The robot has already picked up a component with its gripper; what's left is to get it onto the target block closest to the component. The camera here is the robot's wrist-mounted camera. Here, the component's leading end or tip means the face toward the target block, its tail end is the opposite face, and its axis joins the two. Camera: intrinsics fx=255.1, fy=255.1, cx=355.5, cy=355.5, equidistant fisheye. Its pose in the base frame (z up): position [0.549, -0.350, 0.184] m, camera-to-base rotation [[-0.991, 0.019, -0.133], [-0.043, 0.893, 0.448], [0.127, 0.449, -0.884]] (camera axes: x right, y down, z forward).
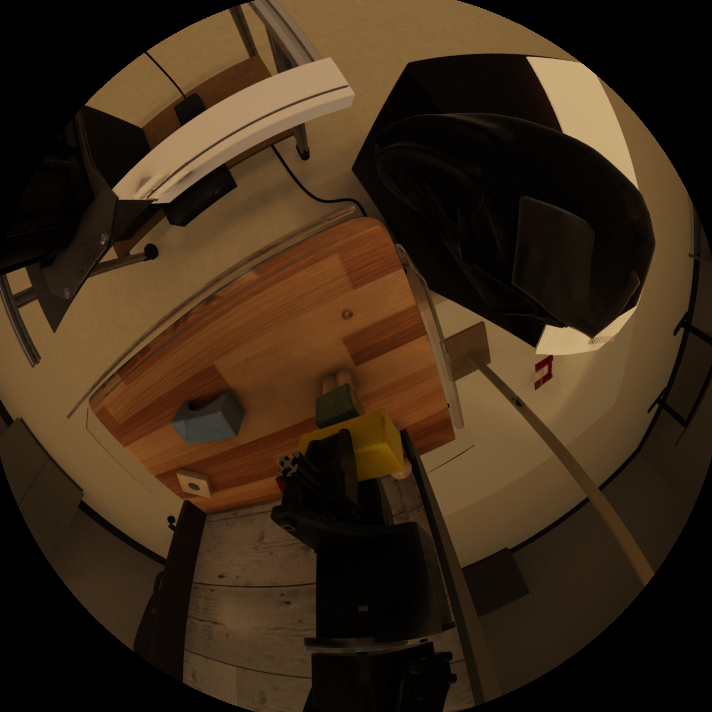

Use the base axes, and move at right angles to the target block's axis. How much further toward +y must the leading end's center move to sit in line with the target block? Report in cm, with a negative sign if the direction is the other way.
0.05
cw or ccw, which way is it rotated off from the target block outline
ccw
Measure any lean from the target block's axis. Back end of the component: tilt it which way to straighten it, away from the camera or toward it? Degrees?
Toward the camera, 1.8°
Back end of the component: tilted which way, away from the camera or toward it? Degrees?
Away from the camera, 1.8°
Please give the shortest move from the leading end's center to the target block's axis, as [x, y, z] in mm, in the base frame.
[3.5, 0.5, 0.0]
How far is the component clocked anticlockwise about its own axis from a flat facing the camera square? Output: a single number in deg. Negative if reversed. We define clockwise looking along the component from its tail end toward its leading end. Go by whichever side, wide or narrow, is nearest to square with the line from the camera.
31.3
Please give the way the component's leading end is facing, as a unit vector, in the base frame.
[-0.17, -0.05, -0.98]
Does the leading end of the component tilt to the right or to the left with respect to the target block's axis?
Right
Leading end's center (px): (350, 435)
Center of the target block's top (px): (343, 428)
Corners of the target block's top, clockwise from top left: (314, 423), (352, 405), (371, 433), (335, 448)
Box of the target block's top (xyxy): [314, 405, 371, 448]
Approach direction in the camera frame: [-0.13, -0.45, 0.88]
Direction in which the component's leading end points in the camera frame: [0.04, -0.49, 0.87]
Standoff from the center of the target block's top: 0.76 cm
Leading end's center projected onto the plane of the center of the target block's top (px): (348, 428)
